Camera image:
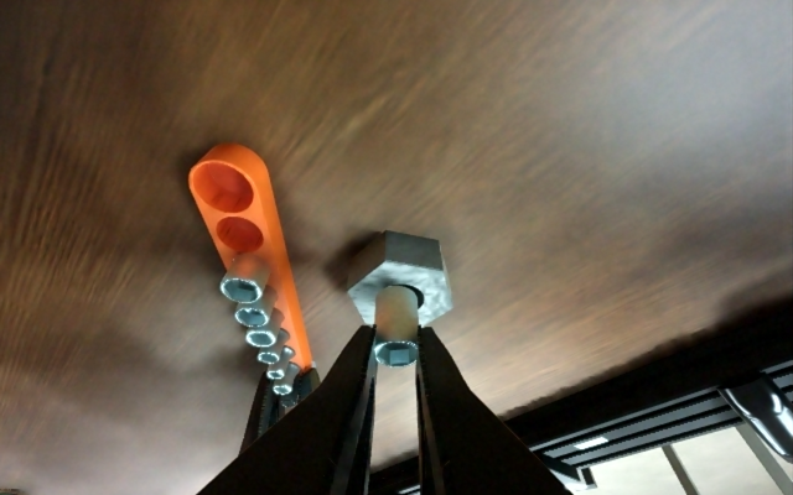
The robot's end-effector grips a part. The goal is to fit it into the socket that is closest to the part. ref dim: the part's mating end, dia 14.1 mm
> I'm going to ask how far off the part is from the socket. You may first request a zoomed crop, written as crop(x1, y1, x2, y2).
crop(340, 210, 510, 380)
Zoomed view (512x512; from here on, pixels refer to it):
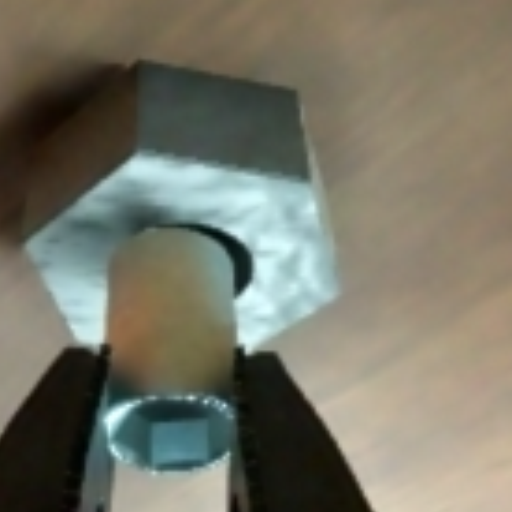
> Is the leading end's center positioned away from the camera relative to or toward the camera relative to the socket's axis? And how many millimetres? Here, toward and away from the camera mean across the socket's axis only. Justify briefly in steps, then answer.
Leading end at [170, 268], socket at [185, 270]
Gap along the axis ≈ 4.7 mm
Pushed straight in, it lands at [170, 236]
Its miss has a component of 33.5 px toward the camera
Scale that way ≈ 5.84 px/mm
Offset = 33.5 / 5.84 = 5.7 mm
So: Toward, 5.7 mm
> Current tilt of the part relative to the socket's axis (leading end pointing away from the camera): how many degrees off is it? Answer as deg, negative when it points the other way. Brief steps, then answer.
If it were straight, the part would be seen about 49° from end-on
It's seen about 48° from end-on
Its back end leans 49 - 48 = 1° toward the camera, so its leading end points away from the camera
So: 1
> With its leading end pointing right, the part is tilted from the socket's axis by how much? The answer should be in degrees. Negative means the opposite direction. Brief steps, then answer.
Leading end at [170, 268]
20 mm back along its center line: [169, 426]
If it were straight, that would be at [171, 429]
The difference has a component of 1.6 px left
At about 10.48 px/mm, that's 1.6 / 10.48 = 0.2 mm
Its back end leans asin(0.2 / 20) = 1° that way, so its leading end points right
So: 1
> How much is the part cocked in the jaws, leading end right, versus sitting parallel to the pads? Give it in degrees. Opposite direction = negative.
-1
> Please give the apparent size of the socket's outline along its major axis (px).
137 px
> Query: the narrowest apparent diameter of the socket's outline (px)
91 px
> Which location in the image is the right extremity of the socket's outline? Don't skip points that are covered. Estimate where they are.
[254, 269]
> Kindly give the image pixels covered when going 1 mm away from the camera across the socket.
5.7
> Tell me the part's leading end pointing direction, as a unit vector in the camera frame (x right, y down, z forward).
[0.00, -0.63, 0.78]
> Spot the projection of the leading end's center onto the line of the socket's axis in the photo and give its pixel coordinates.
[186, 301]
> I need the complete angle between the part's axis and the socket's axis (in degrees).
1 degree
